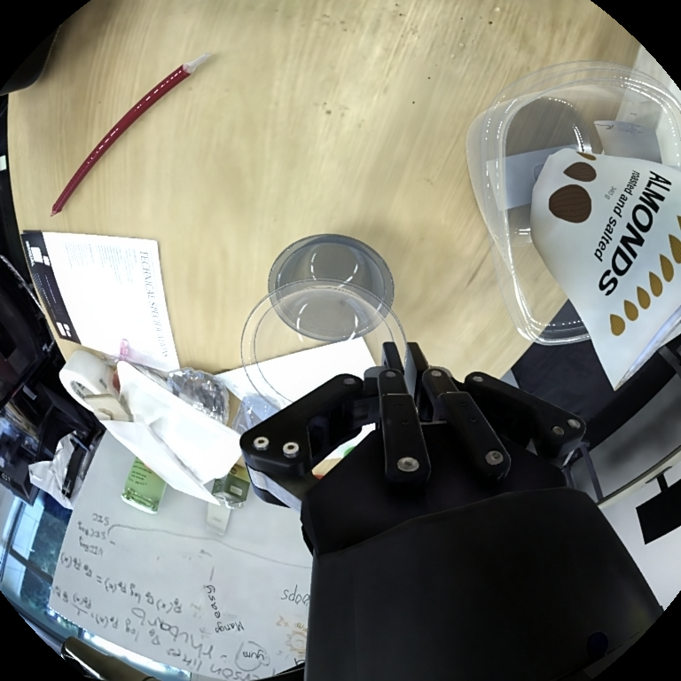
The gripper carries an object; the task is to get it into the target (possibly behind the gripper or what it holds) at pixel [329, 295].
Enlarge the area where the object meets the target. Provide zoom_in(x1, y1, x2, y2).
zoom_in(160, 140, 410, 390)
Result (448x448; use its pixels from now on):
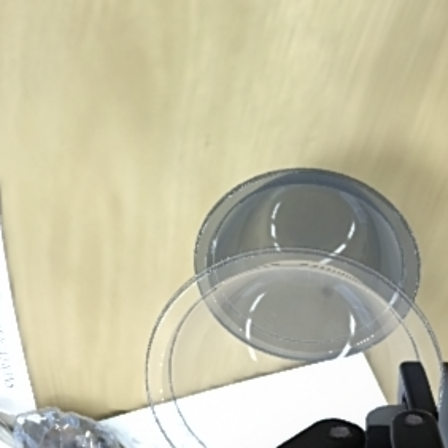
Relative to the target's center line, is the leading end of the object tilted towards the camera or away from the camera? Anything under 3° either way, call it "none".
Away
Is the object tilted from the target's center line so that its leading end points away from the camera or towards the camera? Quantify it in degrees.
15° away
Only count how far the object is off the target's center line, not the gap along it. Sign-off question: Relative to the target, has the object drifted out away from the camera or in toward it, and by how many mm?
Out away from the camera, 11.7 mm
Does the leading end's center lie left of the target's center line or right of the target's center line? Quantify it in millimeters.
1.7 mm right
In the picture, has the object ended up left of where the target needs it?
No
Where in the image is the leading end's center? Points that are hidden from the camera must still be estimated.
[302, 328]
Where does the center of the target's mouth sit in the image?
[305, 277]
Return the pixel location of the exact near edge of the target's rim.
[318, 185]
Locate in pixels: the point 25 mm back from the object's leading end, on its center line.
[297, 356]
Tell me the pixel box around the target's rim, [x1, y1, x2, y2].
[206, 185, 406, 352]
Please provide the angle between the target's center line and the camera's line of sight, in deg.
34
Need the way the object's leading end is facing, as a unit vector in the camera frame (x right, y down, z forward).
[0.03, -0.47, 0.88]
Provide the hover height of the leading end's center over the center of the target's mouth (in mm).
19.4
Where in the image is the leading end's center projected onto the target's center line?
[301, 305]
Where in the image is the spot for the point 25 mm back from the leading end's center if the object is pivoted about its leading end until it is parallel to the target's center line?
[296, 370]
